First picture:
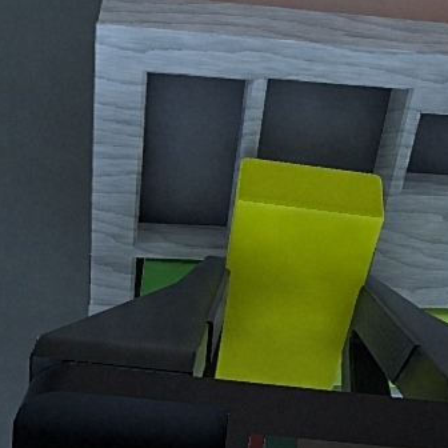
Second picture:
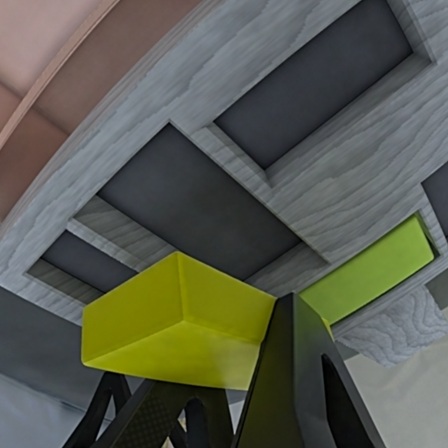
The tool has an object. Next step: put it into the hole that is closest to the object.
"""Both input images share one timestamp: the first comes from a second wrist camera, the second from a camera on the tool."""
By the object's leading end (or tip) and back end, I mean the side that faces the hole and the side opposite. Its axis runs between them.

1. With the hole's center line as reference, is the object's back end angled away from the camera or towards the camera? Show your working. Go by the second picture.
If it were straight, the object would be seen about 57° from end-on
It's seen about 67° from end-on
Its back end leans 67 - 57 = 10° away from the camera, so its leading end points towards the camera
Final answer: away
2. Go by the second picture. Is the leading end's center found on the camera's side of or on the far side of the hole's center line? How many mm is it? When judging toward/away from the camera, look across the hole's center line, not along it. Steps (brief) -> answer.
The second picture: leading end at (223, 317), hole at (215, 247)
The first picture: leading end at (291, 260), hole at (318, 198)
Let g be the gap along the axis, d the offset away from the second picture's camera, and s the offset to the right in the second picture
s ≈ -1.3 mm
In the second picture it looks 16.6 mm out along the axis: 0.72 g + 0.69 d + 0.01 s = 16.6
In the first picture it looks -8.5 mm across the axis (right is positive): -0.8 d + 0.6 s = -8.5
Solving: g = 13.8 mm, d = 9.6 mm
Final answer: far side, 9.6 mm
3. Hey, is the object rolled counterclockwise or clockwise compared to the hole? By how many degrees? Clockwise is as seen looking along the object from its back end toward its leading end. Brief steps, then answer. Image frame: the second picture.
Across its leading end, its midline runs from (180, 336) to (274, 293)
Matched to the hole, that would run from (180, 336) to (274, 293)
So it's rolled about 0°
Final answer: 0 deg
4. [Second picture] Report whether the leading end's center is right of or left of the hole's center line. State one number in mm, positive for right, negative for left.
-1.3
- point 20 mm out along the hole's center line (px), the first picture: (330, 255)
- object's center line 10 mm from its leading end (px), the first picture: (290, 296)
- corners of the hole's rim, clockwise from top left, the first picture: (265, 77), (412, 89), (362, 298), (235, 295)
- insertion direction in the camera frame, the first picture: [-0.14, -0.51, 0.85]
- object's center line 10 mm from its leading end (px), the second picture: (229, 357)
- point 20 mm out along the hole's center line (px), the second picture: (229, 317)
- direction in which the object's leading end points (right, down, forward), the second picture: [-0.15, -0.73, 0.67]
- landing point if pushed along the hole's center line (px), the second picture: (215, 273)
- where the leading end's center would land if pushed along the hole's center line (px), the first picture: (286, 221)
